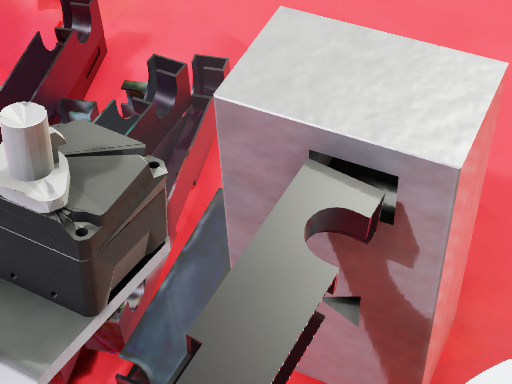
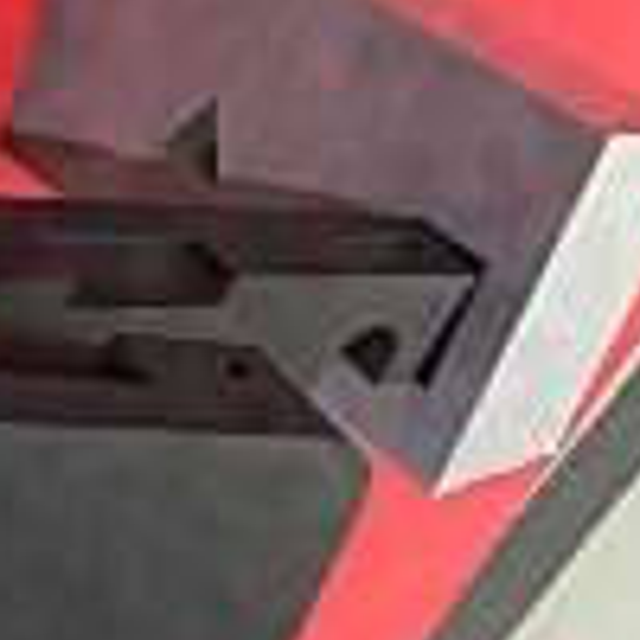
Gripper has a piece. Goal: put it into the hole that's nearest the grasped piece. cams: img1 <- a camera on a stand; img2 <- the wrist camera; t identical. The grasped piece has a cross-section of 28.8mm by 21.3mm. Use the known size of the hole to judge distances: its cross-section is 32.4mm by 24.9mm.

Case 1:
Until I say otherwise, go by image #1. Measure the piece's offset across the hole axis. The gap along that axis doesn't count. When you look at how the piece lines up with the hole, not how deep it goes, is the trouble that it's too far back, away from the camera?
No

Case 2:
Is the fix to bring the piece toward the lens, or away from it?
Away from the lens, 1 mm.

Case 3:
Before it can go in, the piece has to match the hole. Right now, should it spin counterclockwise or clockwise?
counterclockwise

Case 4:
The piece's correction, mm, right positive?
2 mm

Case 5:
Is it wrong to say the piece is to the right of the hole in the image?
Yes

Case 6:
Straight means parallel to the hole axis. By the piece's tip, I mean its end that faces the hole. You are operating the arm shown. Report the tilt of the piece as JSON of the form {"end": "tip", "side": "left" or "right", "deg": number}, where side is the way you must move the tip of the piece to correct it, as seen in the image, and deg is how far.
{"end": "tip", "side": "left", "deg": 3}

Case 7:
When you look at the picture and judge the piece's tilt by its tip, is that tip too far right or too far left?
The tip is too far right.

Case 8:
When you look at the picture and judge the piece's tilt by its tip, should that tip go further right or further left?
The tip should go further left.

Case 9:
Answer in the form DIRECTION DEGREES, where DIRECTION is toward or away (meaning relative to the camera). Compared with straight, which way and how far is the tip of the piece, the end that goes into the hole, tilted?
toward 3
